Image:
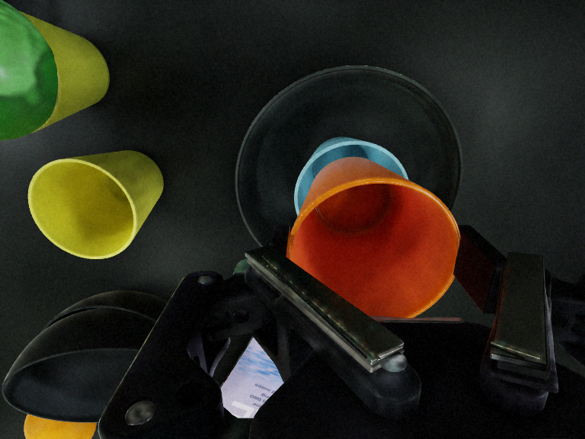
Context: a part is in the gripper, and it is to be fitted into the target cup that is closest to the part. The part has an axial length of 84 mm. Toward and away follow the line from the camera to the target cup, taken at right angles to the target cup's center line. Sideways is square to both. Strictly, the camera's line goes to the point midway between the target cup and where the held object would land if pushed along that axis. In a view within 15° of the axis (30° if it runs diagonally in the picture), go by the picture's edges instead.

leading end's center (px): [350, 196]
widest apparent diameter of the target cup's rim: 110 px
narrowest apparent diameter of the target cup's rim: 101 px
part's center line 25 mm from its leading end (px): [355, 210]
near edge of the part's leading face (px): [337, 158]
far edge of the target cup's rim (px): [367, 244]
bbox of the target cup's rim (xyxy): [297, 145, 406, 247]
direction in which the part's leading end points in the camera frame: [0.04, -0.41, 0.91]
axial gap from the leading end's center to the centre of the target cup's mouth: 1.4 mm
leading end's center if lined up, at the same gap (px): [352, 200]
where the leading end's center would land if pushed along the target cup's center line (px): [350, 195]
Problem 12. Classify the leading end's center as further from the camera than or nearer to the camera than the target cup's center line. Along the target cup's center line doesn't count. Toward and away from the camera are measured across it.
nearer
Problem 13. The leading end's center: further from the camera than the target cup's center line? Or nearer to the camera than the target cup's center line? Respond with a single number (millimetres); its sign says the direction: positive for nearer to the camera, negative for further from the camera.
2.9
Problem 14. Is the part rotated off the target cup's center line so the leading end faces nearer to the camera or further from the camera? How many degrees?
1° nearer
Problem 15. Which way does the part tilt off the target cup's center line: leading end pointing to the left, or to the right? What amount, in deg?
0°
